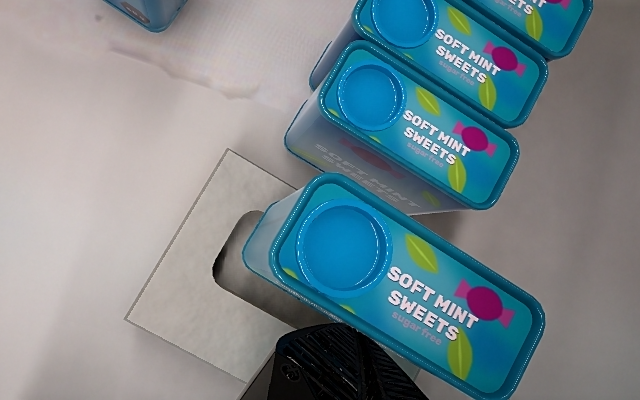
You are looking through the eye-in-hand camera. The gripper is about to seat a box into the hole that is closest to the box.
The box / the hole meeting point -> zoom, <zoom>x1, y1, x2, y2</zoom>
<zoom>160, 60, 500, 400</zoom>
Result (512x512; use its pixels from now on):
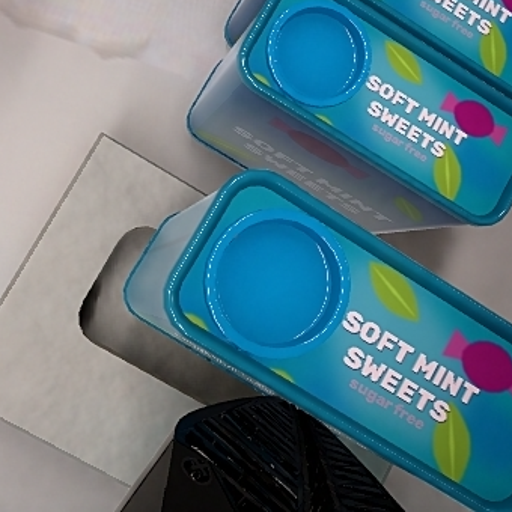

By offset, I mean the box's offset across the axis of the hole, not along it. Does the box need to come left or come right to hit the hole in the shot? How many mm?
Left, 9 mm

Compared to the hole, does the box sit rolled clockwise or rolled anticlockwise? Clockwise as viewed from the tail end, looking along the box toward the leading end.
clockwise

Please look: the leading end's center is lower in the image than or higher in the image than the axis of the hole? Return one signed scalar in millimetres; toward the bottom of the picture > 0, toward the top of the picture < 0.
-6

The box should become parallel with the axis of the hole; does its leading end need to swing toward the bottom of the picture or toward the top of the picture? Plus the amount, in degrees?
up, 1.4°
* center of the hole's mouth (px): [224, 341]
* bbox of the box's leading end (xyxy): [111, 201, 402, 445]
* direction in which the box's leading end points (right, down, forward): [-0.21, 0.09, 0.97]
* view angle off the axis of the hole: 11.7°
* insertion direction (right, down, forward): [-0.20, 0.06, 0.98]
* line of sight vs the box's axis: 13.7°

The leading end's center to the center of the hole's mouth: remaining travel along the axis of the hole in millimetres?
Unclear from nearly end-on: probably 0 to 25 mm. A side view would help.
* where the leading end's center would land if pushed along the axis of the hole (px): [253, 321]
